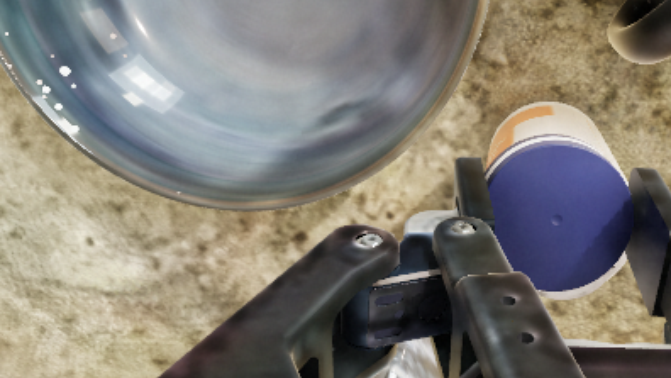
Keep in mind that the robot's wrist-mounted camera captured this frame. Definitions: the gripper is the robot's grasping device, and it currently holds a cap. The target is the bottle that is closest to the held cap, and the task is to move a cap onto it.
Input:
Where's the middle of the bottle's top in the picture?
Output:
(561, 249)
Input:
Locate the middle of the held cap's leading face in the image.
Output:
(548, 206)
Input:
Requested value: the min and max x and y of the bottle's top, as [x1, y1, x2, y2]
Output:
[505, 196, 619, 300]
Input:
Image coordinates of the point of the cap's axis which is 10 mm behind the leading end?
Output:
(554, 216)
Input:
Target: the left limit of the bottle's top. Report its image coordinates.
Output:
(506, 257)
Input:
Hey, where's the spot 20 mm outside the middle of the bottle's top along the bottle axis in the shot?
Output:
(567, 280)
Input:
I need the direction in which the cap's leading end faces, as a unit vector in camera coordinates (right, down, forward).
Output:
[0.02, -0.21, 0.98]
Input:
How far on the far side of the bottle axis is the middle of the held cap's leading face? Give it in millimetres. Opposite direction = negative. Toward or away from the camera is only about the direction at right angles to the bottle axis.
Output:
-15.2
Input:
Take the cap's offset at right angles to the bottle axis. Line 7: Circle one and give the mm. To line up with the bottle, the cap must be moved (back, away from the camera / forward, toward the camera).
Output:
Back, away from the camera, 15.2 mm
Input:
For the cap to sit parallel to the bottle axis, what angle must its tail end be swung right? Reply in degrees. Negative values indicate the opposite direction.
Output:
-7
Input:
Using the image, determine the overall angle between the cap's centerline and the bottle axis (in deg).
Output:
7
